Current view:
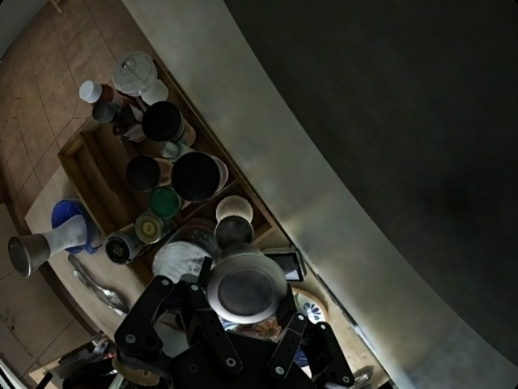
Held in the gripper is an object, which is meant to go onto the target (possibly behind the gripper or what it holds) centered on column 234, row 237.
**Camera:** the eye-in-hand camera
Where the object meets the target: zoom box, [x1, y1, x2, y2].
[170, 200, 300, 330]
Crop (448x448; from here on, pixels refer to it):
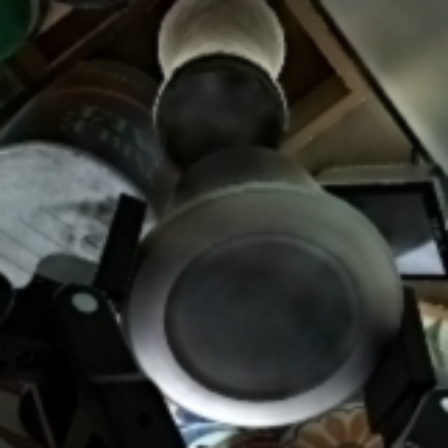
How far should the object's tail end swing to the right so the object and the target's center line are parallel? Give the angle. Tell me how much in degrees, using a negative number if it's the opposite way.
-2
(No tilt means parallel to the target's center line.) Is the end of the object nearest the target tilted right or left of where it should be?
left
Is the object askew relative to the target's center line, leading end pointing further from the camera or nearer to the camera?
further
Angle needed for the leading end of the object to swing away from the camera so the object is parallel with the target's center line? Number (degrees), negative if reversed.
-2
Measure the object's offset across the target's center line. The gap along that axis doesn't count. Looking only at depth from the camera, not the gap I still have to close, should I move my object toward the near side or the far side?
Toward the near side.
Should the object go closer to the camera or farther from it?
Closer
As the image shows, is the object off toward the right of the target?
Yes
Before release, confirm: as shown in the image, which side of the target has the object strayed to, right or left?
Right
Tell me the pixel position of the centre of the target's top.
(220, 129)
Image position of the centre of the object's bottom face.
(245, 221)
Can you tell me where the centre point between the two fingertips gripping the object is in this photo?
(257, 256)
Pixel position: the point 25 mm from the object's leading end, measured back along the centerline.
(252, 256)
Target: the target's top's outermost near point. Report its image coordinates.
(218, 65)
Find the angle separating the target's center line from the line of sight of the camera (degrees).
17
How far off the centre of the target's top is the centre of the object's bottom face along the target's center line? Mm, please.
Hard to tell at this size: roughly 29 to 56 mm. A closer look would help.
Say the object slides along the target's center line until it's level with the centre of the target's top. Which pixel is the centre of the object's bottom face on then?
(242, 181)
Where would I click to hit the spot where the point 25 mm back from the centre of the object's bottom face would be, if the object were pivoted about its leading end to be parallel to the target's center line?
(248, 259)
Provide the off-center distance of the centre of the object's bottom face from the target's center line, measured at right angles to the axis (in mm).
19.9
